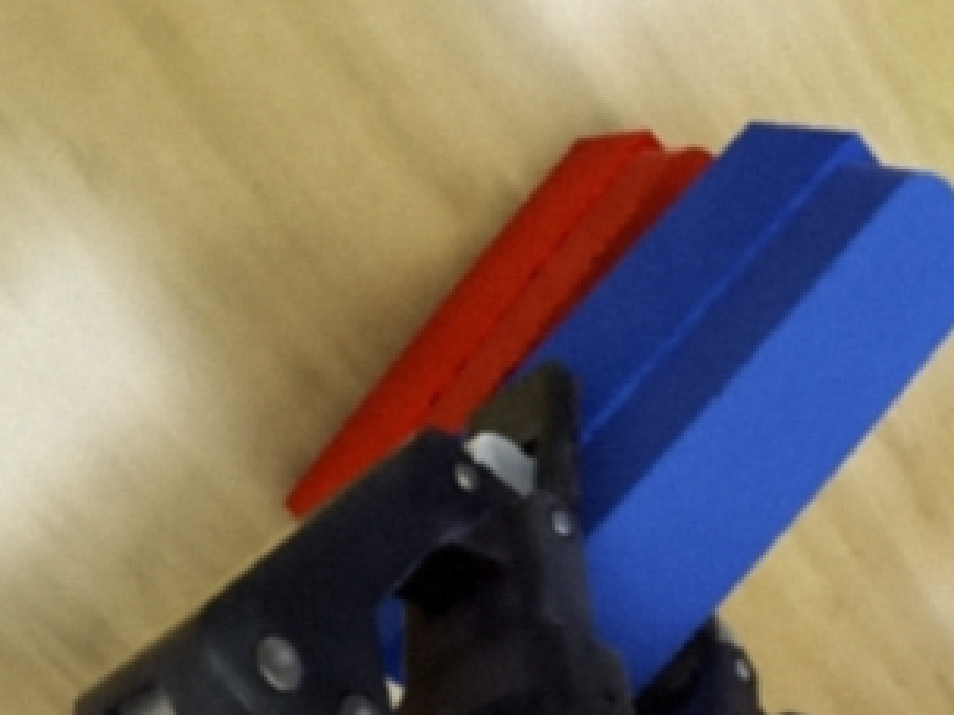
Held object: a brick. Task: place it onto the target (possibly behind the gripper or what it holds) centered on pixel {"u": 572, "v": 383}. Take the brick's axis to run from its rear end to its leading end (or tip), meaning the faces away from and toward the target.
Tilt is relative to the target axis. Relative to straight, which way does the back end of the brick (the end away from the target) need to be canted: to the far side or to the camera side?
Far side
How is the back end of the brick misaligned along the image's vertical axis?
Tilted down
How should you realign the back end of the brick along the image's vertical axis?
Tilt it up
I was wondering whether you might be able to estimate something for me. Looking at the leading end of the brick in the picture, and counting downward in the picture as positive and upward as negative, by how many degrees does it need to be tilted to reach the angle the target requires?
+8°
